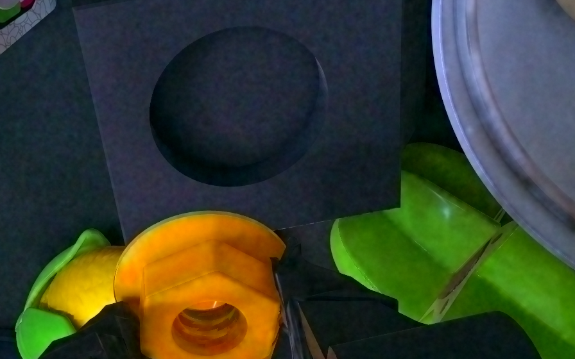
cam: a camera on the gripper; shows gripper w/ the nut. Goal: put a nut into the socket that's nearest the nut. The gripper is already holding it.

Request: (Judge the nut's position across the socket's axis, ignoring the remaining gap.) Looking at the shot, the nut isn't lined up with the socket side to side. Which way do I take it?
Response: Right

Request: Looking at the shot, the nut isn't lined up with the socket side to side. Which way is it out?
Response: Left

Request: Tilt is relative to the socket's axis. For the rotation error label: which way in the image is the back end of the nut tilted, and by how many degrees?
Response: Left, 3.9°

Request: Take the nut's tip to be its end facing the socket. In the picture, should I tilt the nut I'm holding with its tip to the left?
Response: Yes

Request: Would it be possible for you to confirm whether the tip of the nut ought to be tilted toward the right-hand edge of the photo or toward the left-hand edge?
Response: It ought to be tilted toward the left-hand edge.

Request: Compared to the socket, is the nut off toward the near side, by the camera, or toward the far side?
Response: Toward the far side, 18 mm.

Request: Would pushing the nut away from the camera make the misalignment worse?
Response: Yes

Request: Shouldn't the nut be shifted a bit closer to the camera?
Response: Yes
